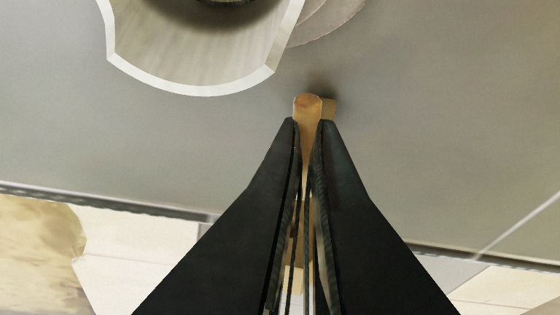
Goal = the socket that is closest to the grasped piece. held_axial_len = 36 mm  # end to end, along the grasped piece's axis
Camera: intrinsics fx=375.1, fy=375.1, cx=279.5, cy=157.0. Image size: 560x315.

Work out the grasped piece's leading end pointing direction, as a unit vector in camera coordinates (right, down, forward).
[-0.01, 0.72, 0.69]

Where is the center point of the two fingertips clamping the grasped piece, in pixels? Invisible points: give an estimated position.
[304, 137]

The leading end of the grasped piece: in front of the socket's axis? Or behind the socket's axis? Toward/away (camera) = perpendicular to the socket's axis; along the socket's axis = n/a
behind

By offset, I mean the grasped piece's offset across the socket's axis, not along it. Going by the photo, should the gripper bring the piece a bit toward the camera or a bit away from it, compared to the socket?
A bit toward the camera, 2.7 mm.

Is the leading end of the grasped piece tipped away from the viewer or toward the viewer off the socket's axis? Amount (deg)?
toward, 5 degrees

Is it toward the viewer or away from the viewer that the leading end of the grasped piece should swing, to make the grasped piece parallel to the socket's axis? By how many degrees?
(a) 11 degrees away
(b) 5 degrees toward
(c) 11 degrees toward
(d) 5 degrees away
d

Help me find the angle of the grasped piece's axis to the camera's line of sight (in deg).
41 degrees

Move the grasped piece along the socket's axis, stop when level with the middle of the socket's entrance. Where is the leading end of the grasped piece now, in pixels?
[298, 220]

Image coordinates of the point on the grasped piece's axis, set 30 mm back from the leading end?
[306, 119]

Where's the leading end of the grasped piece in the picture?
[301, 193]

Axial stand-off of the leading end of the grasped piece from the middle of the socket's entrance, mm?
16.4 mm

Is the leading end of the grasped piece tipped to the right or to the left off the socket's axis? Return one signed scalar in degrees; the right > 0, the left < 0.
1

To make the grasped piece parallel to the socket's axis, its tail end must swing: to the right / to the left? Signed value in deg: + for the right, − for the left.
1

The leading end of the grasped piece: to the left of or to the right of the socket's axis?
right

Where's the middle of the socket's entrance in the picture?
[287, 226]

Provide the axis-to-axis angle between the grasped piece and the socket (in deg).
5 degrees
